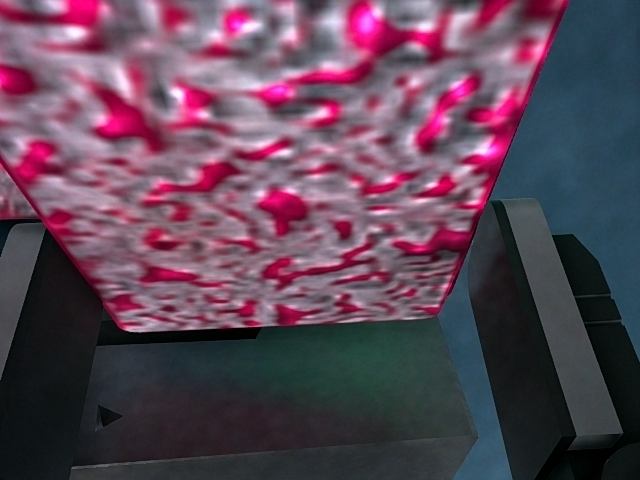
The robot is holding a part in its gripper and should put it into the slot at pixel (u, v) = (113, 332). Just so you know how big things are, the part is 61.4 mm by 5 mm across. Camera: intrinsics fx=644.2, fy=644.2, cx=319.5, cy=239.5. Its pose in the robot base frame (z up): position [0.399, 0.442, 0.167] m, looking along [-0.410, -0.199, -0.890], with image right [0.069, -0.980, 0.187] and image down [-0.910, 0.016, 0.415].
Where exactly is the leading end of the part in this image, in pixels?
(289, 316)

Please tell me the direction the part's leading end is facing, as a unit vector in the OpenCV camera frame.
[0.01, 0.49, 0.87]

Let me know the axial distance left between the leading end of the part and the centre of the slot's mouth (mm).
13.1 mm

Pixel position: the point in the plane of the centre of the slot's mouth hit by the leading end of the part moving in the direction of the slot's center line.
(283, 355)

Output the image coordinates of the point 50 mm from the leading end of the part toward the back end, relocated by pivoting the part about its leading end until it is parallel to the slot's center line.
(326, 89)

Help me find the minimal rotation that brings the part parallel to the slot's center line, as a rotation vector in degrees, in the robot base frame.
[4, 14, -9]

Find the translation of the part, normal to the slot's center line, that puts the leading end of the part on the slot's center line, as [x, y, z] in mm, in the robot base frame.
[2.8, 33.9, -7.2]

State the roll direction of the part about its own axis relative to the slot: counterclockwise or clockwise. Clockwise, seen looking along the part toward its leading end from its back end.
clockwise

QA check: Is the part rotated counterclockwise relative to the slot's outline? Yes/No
No

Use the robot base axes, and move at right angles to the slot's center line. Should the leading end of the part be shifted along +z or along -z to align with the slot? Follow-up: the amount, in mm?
-z, 7.2 mm

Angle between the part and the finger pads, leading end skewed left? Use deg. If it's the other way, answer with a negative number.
0.6

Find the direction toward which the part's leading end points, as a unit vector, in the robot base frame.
[-0.80, -0.17, -0.57]

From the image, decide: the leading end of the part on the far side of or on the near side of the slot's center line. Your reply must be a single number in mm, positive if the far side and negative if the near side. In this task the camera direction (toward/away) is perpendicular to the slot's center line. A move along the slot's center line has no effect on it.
-7.0

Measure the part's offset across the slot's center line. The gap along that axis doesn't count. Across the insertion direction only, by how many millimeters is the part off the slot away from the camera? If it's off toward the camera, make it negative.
-7.0 mm

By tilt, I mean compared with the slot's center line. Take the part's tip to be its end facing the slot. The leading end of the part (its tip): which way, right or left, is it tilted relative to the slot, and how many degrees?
Right, 9.6°

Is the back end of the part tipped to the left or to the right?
left

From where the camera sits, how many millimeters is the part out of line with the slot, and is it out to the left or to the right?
34.1 mm, to the right

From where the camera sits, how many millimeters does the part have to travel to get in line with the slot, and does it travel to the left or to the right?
34.1 mm, to the left

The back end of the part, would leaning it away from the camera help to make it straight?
Yes
